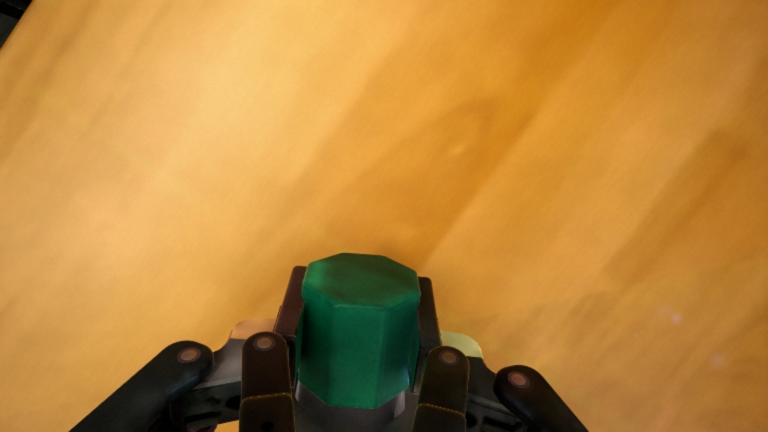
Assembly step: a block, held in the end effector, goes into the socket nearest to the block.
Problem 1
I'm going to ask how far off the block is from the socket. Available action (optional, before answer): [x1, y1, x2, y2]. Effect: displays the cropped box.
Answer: [240, 212, 460, 432]
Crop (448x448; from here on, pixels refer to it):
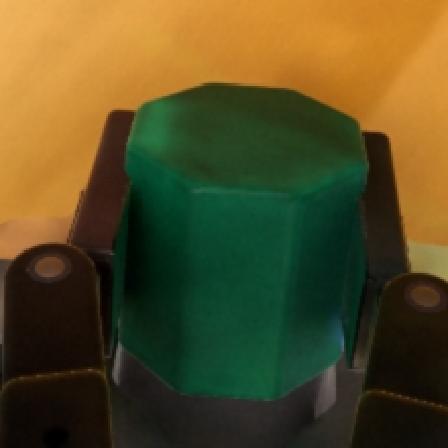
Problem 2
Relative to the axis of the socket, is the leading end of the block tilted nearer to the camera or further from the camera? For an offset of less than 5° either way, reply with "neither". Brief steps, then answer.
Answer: Leading end at (232, 324)
30 mm back along its center line: (245, 172)
If it were straight, that would be at (255, 197)
The difference has a component of 26.8 px further from the camera
At about 4.24 px/mm, that's 26.8 / 4.24 = 6.3 mm
Its tail end leans asin(6.3 / 30) = 12° that way, so its leading end points nearer to the camera
=> Nearer
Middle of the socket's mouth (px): (227, 352)
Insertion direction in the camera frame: [-0.15, 0.83, 0.53]
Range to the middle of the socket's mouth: 19.1 cm
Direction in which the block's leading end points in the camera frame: [-0.09, 0.94, 0.34]
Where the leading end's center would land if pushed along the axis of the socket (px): (227, 351)
